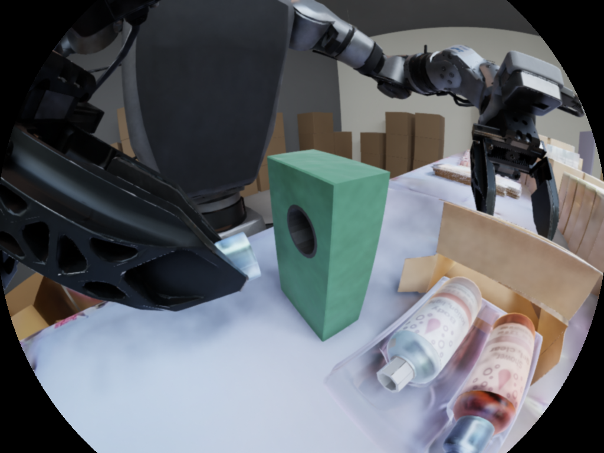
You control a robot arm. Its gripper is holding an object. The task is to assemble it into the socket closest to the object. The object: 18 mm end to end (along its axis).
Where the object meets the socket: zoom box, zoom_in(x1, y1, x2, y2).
zoom_in(200, 160, 340, 300)
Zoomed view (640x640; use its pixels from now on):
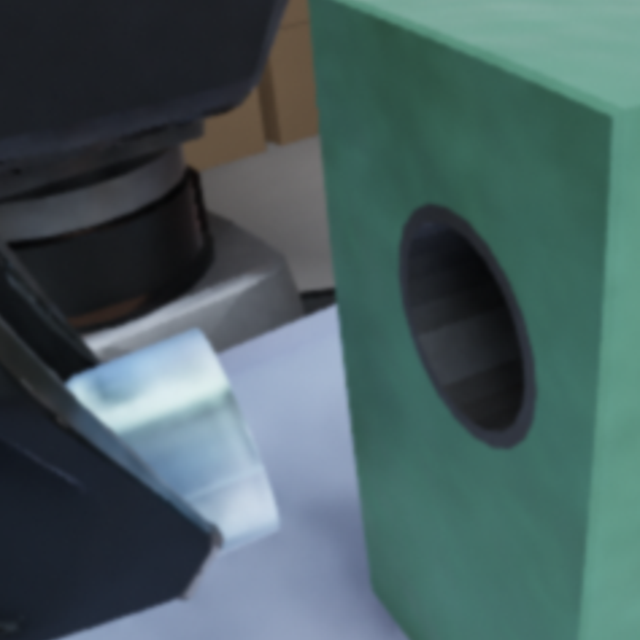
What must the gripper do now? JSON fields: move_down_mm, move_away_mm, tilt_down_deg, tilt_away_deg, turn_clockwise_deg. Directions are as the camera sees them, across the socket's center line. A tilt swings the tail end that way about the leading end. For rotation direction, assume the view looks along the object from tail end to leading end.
{"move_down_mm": -1.6, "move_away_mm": -0.9, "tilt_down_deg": -3, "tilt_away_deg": -3, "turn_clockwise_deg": 0}
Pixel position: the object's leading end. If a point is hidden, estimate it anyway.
[236, 428]
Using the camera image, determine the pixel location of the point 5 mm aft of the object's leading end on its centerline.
[178, 452]
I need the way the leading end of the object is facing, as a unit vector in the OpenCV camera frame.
[0.85, -0.34, 0.39]
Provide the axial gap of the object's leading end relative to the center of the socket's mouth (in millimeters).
20.8 mm
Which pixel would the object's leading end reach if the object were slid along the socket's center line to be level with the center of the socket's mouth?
[463, 347]
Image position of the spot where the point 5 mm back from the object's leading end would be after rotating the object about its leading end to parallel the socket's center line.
[177, 449]
